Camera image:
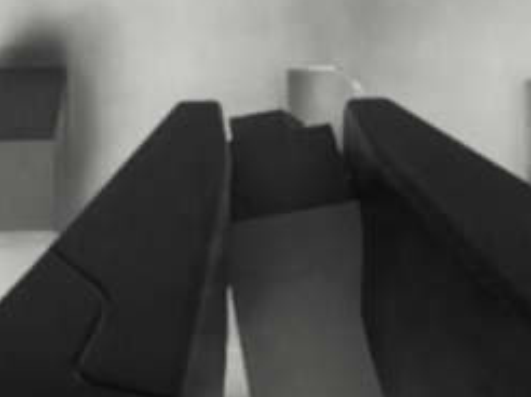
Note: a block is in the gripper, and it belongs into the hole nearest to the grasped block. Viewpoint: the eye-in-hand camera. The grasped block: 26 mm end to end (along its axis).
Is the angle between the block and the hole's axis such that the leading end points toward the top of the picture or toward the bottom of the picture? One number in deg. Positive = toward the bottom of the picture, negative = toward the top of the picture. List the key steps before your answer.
Leading end at [276, 181]
20 mm back along its center line: [298, 283]
If it were straight, that would be at [297, 233]
The difference has a component of 52.0 px toward the bottom of the picture
At about 10.99 px/mm, that's 52.0 / 10.99 = 4.7 mm
Its tail end leans asin(4.7 / 20) = 14° that way, so its leading end points toward the top of the picture
Answer: -14
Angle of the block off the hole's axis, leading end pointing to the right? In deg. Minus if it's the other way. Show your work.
Leading end at [276, 181]
20 mm back along its center line: [298, 283]
If it were straight, that would be at [297, 233]
The difference has a component of 0.8 px to the right
At about 10.77 px/mm, that's 0.8 / 10.77 = 0.1 mm
Its tail end leans asin(0.1 / 20) = 0° that way
Answer: 0
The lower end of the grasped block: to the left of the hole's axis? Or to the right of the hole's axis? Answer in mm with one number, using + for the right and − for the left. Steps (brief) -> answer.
Leading end at [276, 181], hole at [326, 141]
Gap along the axis ≈ 16.9 mm
Pushed straight in, it lands at [262, 148]
Its miss has a component of 64.2 px to the left
Scale that way ≈ 7.96 px/mm
Offset = 64.2 / 7.96 = 8.1 mm
Answer: -8.1
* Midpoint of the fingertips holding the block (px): [266, 153]
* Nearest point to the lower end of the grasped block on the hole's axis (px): [349, 173]
